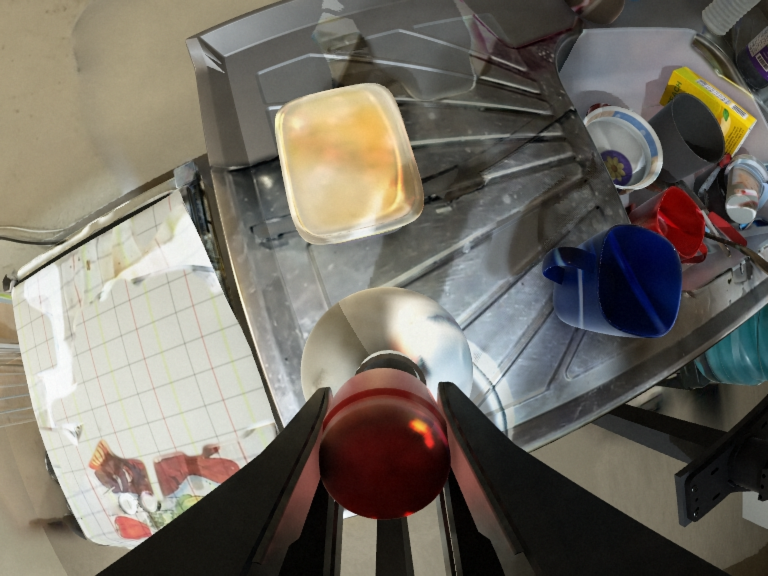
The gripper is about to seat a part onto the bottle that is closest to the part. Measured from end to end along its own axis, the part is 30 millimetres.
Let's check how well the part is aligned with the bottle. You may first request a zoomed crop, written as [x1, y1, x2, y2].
[310, 330, 500, 520]
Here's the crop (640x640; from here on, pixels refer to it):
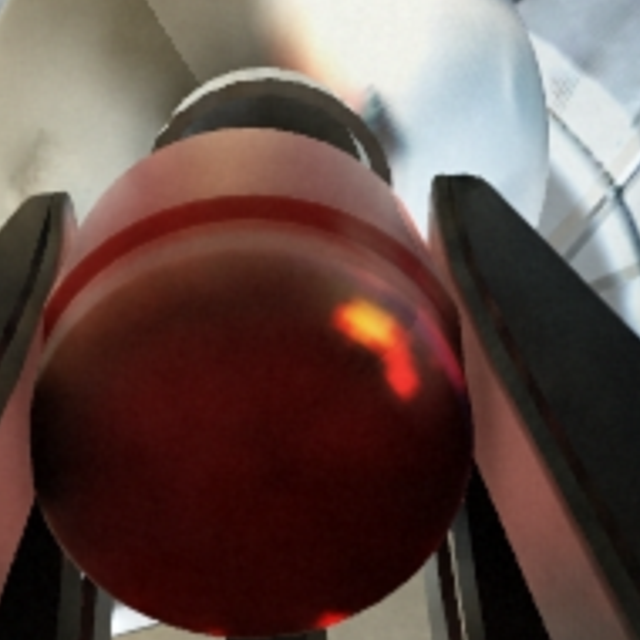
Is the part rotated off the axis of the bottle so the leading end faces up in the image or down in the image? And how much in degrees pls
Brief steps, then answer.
Leading end at (249, 300)
30 mm back along its center line: (252, 472)
If it were straight, that would be at (251, 424)
The difference has a component of 48.9 px down in the image
At about 16.64 px/mm, that's 48.9 / 16.64 = 2.9 mm
Its tail end leans asin(2.9 / 30) = 6° that way, so its leading end points up in the image
=> up, 6 degrees
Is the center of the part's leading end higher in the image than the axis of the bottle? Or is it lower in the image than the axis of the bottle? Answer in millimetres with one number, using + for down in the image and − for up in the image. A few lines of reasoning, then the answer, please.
Leading end at (249, 300), bottle at (266, 204)
Gap along the axis ≈ 15.0 mm
Pushed straight on, it lands at (248, 261)
Its miss has a component of 57.2 px down in the image
Scale that way ≈ 11.05 px/mm
Offset = 57.2 / 11.05 = 5.2 mm
=> 5.2
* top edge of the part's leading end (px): (249, 123)
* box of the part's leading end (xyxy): [67, 124, 430, 460]
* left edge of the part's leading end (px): (67, 297)
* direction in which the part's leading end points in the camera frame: [-0.01, 0.01, 1.00]
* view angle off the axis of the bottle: 9 degrees
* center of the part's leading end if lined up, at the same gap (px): (270, 234)
